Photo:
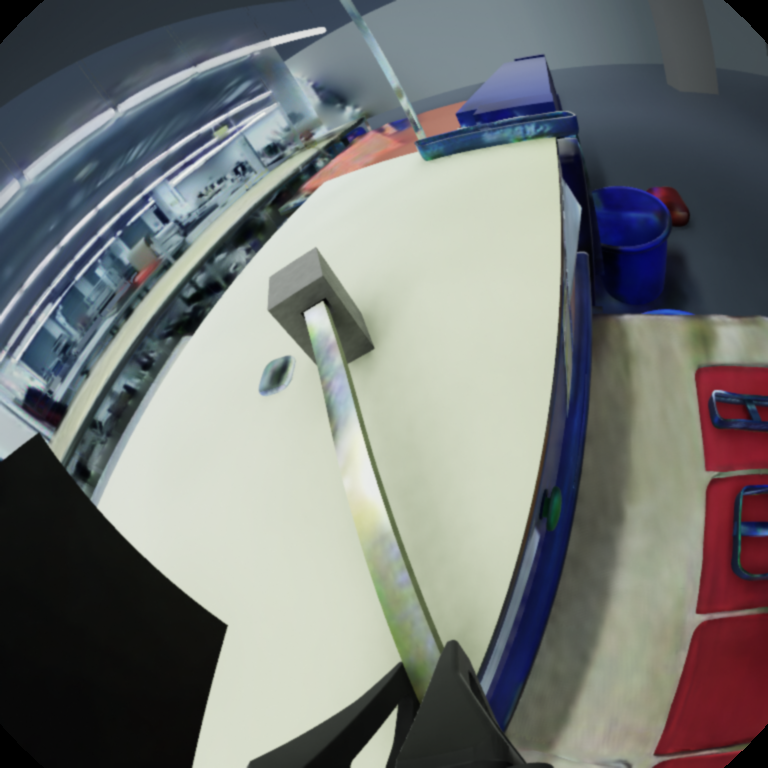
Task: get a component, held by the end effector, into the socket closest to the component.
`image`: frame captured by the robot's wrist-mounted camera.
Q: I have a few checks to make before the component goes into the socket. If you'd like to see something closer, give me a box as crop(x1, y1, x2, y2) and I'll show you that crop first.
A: crop(270, 260, 380, 370)
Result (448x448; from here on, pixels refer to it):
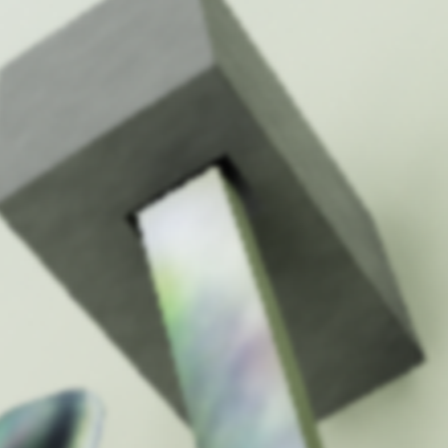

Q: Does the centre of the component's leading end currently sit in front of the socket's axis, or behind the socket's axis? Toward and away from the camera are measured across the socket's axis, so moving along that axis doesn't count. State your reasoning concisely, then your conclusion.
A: Leading end at (188, 205), socket at (195, 212)
Gap along the axis ≈ 7.3 mm
Pushed straight in, it lands at (184, 183)
Its miss has a component of 31.1 px toward the viewer
Scale that way ≈ 5.08 px/mm
Offset = 31.1 / 5.08 = 6.1 mm
Final answer: in front

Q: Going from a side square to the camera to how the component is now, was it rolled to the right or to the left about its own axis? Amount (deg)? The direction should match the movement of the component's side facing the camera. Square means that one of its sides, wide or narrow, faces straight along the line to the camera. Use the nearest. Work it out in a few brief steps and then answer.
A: Across its leading end, its midline runs from (149, 228) to (227, 181)
Square to the camera, that would run from (144, 218) to (232, 191)
So it's rolled about 17° to the left
Final answer: 17° left

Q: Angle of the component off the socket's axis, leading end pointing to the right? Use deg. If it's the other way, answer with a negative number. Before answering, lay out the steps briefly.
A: Leading end at (188, 205)
30 mm back along its center line: (224, 324)
If it were straight, that would be at (207, 309)
The difference has a component of 14.4 px to the right
At about 6.81 px/mm, that's 14.4 / 6.81 = 2.1 mm
Its back end leans asin(2.1 / 30) = 4° that way, so its leading end points to the left
Final answer: -4

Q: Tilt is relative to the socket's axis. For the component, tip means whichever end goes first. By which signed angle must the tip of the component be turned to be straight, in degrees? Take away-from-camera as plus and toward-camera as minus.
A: +7°

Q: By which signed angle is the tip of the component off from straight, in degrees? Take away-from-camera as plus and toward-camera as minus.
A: -7°

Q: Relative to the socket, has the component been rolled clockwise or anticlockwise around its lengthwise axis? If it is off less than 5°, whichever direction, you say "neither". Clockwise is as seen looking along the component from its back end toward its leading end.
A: neither
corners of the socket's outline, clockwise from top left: (123, 216), (225, 153), (267, 209), (166, 269)
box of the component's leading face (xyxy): [137, 165, 239, 243]
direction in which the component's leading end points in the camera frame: [-0.31, -0.73, 0.60]
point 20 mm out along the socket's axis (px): (207, 277)
